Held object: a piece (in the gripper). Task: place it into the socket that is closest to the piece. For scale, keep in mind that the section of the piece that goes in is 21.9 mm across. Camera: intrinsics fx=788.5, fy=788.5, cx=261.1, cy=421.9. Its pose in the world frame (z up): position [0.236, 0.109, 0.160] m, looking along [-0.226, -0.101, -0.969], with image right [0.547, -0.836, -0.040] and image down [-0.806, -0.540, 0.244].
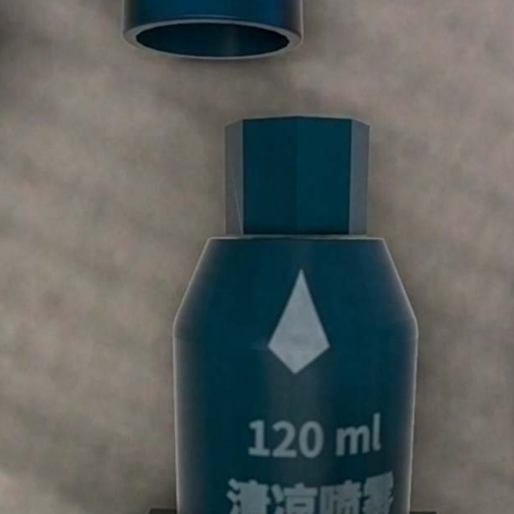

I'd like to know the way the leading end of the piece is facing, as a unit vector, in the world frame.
[0.84, 0.55, -0.01]
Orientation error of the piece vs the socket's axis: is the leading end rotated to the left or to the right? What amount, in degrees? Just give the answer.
left, 1°
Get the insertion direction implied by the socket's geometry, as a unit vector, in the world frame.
[0.84, 0.54, 0.00]
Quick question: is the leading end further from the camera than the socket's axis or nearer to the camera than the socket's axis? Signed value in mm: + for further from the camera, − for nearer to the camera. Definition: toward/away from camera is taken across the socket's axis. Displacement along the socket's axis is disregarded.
-2.8
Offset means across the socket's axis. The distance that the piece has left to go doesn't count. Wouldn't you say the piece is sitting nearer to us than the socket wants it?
Yes
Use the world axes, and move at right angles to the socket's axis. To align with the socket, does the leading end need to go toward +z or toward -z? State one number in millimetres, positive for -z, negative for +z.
2.1
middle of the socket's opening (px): [213, 41]
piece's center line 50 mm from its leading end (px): [293, 423]
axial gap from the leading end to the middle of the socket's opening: 13.1 mm
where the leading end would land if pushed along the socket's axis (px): [298, 38]
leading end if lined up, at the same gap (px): [213, 126]
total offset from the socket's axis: 14.1 mm
